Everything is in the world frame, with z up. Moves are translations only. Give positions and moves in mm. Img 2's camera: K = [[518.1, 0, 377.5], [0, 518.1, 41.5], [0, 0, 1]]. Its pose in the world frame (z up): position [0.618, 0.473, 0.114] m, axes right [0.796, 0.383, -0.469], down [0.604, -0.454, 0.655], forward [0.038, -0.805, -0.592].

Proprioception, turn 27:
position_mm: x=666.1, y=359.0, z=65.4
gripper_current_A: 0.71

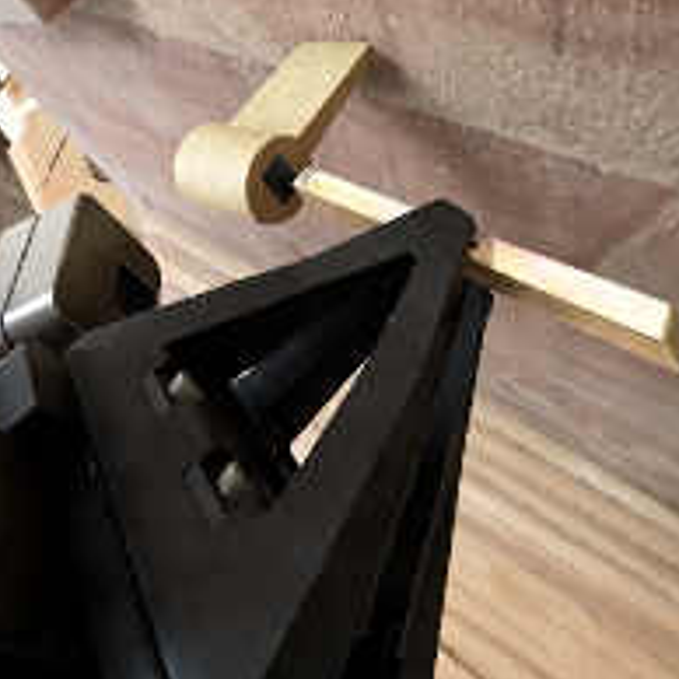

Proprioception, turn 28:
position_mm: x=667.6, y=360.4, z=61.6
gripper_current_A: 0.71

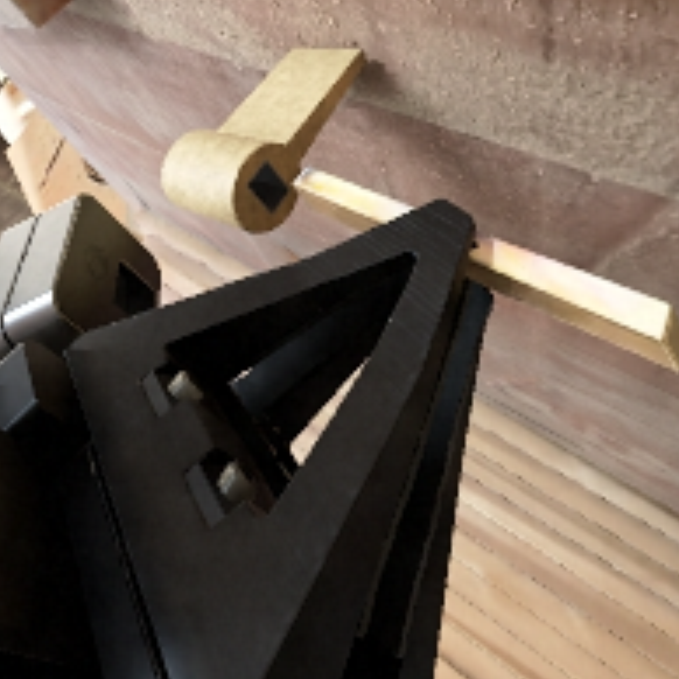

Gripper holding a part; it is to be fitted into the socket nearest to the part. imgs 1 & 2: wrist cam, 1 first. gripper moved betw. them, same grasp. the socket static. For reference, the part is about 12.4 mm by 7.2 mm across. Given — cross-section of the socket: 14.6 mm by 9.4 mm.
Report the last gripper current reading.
0.71 A

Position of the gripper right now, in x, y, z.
x=667.6, y=360.4, z=61.6

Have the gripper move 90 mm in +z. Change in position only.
x=0.0, y=0.0, z=90.0
